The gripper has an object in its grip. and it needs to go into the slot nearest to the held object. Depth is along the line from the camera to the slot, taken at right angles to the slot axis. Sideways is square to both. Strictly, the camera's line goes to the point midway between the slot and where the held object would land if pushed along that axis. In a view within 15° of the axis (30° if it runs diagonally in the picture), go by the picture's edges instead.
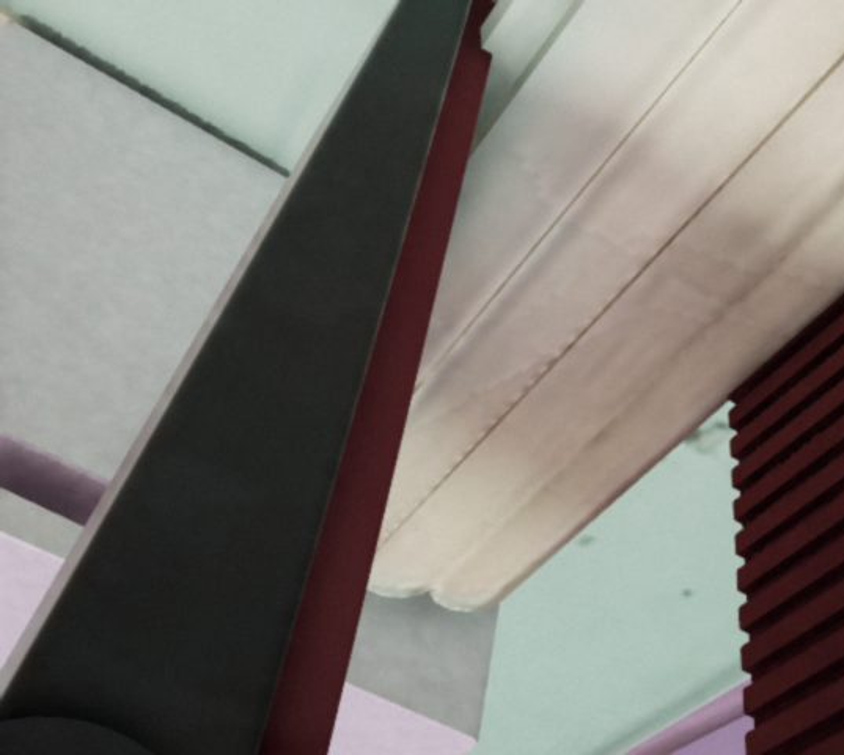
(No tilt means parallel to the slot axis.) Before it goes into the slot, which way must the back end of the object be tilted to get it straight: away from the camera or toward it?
The back end must be tilted 2° toward the camera.
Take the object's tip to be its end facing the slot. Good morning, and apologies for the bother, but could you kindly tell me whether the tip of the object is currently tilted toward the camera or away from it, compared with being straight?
Toward
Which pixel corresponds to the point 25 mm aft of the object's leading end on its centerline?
(432, 454)
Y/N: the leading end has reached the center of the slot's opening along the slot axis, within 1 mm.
no
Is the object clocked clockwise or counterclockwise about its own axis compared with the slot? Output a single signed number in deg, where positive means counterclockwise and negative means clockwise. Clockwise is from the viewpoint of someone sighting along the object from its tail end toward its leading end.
11
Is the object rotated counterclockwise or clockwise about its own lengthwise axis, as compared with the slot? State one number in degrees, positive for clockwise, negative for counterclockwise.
-11
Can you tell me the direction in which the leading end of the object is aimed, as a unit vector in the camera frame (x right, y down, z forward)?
[-0.54, 0.59, 0.60]
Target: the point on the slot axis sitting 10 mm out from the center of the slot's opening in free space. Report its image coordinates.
(169, 484)
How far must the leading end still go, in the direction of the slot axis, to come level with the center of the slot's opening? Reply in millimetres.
12.8 mm
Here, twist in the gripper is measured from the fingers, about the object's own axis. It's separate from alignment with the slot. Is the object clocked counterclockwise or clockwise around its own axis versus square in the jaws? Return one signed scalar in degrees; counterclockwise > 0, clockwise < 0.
11
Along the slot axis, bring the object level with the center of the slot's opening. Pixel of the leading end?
(288, 610)
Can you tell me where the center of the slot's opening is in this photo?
(141, 524)
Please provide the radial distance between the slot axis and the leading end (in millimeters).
21.9
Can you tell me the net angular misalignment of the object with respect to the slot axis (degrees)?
2
